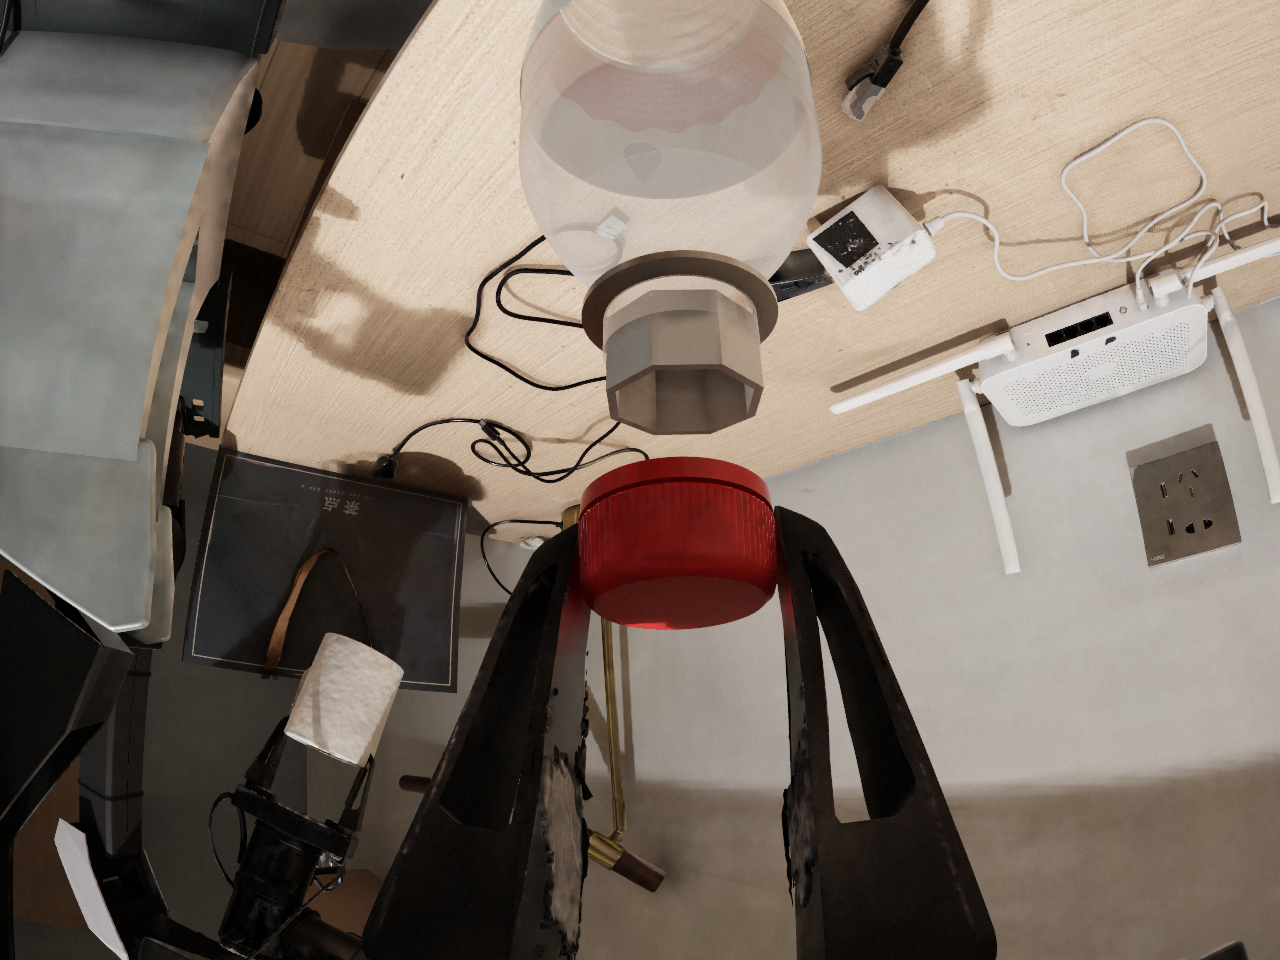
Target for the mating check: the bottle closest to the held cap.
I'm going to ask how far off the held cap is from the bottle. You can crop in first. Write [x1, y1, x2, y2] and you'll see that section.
[490, 340, 940, 790]
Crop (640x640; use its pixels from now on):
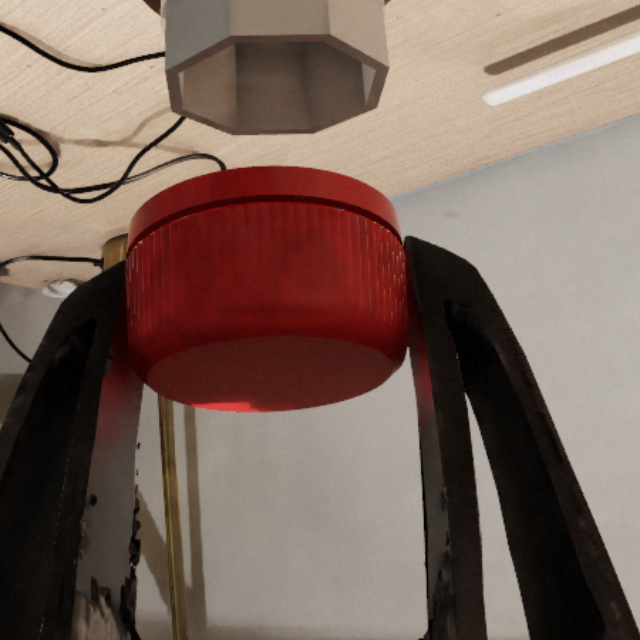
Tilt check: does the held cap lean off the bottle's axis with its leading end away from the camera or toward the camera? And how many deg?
9.1° away
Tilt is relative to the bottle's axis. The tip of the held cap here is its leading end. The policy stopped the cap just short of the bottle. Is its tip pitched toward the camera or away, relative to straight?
Its tip is pitched away from the camera.
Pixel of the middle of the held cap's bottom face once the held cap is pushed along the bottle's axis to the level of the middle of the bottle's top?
[259, 123]
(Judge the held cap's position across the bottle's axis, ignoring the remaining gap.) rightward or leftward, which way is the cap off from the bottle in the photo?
leftward
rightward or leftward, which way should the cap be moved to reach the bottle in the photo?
rightward
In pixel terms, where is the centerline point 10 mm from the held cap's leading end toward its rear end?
[267, 317]
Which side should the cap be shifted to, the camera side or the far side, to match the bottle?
The camera side, 8.5 mm.
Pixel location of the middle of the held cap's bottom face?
[263, 235]
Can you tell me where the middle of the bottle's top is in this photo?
[276, 90]
